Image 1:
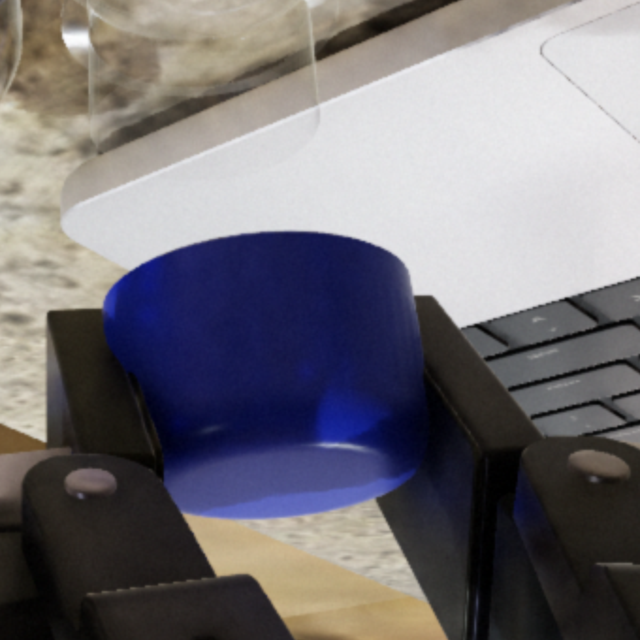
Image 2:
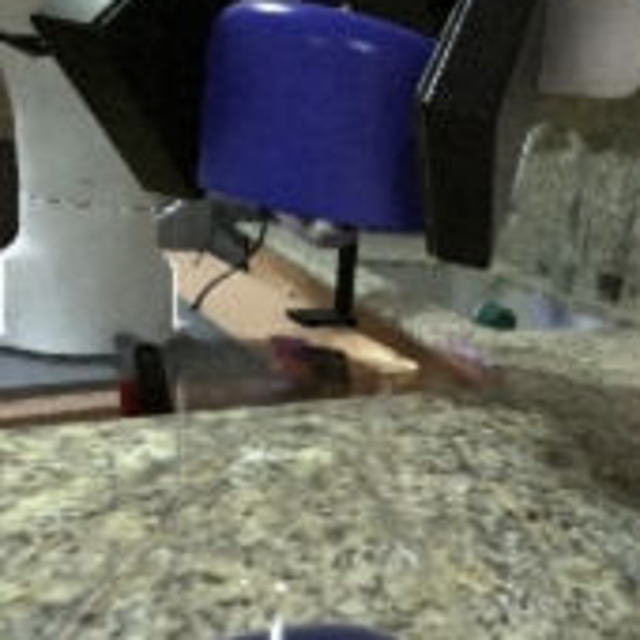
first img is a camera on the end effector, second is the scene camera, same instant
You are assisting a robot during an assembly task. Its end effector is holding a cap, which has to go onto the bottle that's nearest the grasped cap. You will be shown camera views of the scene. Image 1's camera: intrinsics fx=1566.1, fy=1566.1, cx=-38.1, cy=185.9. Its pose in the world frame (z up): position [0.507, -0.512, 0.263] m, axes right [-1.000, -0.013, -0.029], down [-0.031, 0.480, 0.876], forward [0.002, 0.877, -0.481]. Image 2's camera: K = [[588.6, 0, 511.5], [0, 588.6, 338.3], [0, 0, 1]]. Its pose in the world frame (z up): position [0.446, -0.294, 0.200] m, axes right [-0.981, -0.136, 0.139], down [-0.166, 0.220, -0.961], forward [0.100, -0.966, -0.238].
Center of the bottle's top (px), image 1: (203, 125)
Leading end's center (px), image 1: (254, 296)
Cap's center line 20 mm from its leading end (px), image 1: (278, 485)
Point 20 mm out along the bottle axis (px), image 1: (212, 288)
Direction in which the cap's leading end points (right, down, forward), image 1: [-0.03, -0.88, 0.47]
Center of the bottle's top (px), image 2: (290, 378)
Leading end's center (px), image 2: (339, 209)
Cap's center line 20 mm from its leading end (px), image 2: (360, 36)
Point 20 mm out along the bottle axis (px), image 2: (298, 223)
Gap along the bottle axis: 22.1 mm
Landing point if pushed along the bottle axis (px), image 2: (328, 377)
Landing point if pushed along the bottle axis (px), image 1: (241, 112)

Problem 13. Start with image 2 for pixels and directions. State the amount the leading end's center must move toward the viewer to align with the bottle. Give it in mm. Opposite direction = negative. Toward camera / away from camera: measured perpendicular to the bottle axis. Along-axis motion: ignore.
1.1

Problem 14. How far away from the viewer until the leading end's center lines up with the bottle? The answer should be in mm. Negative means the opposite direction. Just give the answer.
-1.1

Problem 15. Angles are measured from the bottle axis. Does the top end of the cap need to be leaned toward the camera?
No

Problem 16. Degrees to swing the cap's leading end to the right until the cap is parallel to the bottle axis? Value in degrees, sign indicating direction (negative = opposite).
3

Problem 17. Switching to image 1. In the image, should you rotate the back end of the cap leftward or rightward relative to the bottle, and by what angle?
Leftward, 3°

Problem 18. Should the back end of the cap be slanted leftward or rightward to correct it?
It should be slanted leftward.

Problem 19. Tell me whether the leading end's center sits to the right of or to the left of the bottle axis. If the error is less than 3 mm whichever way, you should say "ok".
Right

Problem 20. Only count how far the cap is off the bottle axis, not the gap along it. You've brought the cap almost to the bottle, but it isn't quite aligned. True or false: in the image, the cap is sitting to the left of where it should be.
False

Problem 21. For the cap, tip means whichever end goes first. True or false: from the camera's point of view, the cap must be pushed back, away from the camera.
True
